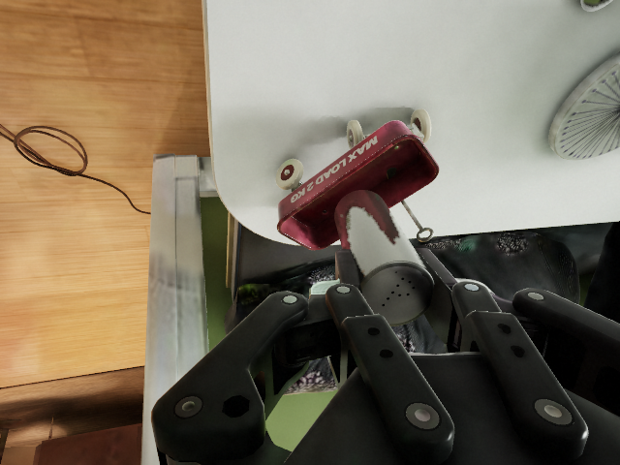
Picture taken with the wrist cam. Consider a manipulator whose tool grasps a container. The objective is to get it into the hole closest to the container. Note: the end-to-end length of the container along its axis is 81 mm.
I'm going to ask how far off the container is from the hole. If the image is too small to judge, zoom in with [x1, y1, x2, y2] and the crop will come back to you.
[120, 85, 500, 465]
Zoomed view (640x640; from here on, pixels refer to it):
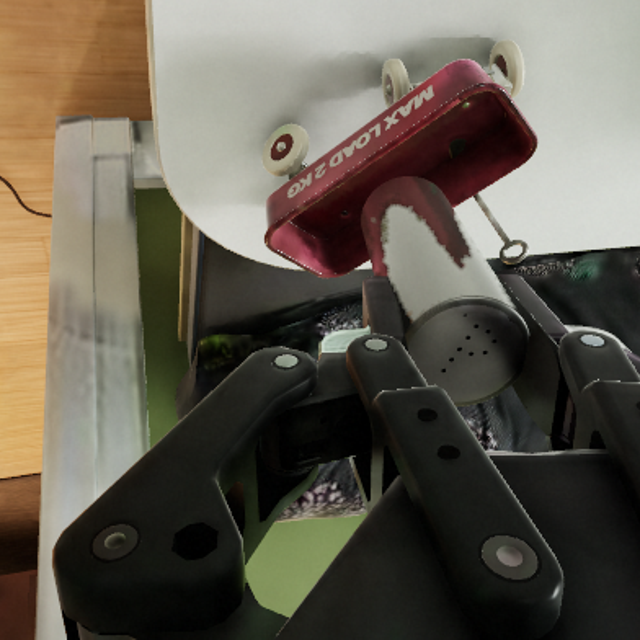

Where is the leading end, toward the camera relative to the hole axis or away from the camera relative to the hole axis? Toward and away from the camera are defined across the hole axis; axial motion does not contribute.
Toward

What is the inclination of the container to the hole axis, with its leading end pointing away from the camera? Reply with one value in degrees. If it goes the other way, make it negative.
29

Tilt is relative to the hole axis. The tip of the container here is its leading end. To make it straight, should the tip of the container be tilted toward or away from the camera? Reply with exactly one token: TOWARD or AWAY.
TOWARD
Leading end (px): (405, 217)
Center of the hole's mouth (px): (398, 196)
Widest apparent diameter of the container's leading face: 90 px
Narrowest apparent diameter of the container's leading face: 80 px
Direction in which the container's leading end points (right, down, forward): [-0.05, -0.44, 0.90]
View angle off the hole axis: 52 degrees
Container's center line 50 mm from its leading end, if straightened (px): (454, 341)
